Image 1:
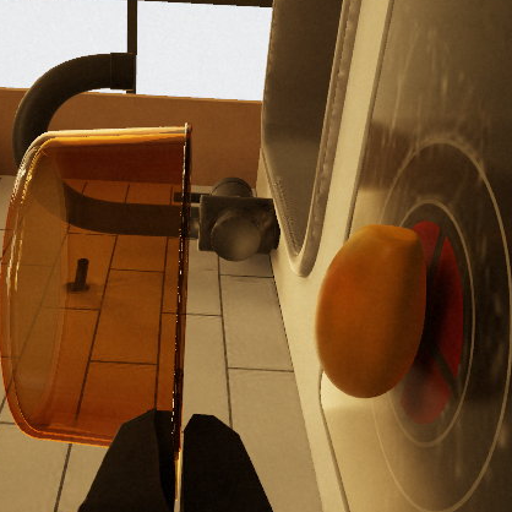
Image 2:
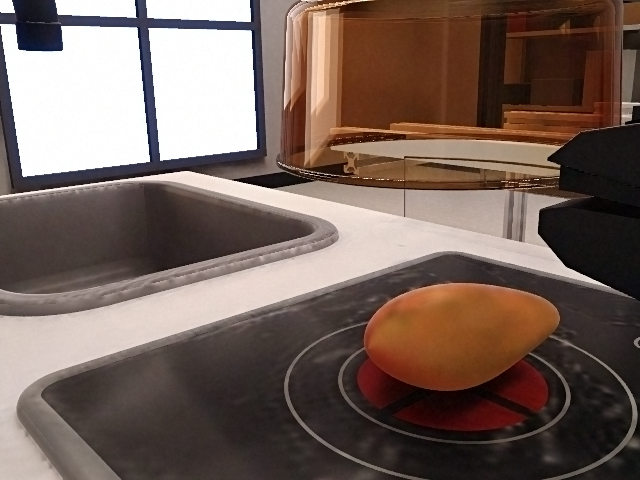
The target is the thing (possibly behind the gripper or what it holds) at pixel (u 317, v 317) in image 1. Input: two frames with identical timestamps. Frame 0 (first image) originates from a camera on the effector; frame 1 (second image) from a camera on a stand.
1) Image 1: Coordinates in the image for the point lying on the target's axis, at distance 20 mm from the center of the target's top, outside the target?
(238, 313)
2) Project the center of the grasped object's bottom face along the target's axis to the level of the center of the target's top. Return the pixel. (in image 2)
(438, 282)
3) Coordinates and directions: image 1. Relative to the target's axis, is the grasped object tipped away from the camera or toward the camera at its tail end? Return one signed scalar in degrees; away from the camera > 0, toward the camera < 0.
0
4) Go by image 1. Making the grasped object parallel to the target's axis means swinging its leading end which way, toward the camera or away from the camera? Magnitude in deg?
0 degrees
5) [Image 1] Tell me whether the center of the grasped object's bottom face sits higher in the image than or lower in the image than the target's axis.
Higher
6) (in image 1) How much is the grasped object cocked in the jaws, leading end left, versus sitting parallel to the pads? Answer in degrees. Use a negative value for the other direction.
-90
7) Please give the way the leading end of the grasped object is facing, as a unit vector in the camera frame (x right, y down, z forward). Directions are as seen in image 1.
[1.00, 0.04, 0.00]
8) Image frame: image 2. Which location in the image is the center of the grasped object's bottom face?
(441, 158)
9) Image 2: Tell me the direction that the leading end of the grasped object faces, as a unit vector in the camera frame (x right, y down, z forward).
[0.03, 0.96, 0.27]
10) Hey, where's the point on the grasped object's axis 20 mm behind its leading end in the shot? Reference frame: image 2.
(443, 77)
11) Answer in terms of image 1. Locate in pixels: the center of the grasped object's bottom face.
(184, 289)
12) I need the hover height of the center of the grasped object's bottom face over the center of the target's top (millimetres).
33.7
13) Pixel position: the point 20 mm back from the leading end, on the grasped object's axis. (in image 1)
(107, 285)
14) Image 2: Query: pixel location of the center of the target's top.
(455, 290)
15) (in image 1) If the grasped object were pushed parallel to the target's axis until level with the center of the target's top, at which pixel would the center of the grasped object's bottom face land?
(314, 296)
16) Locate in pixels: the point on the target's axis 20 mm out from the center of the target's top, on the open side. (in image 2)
(457, 215)
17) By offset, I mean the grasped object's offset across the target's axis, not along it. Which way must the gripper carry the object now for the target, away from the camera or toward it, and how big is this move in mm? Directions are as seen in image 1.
Toward the camera, 5.0 mm.
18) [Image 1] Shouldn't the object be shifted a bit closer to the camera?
Yes
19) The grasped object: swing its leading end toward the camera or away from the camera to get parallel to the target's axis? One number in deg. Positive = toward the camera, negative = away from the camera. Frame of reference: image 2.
+1
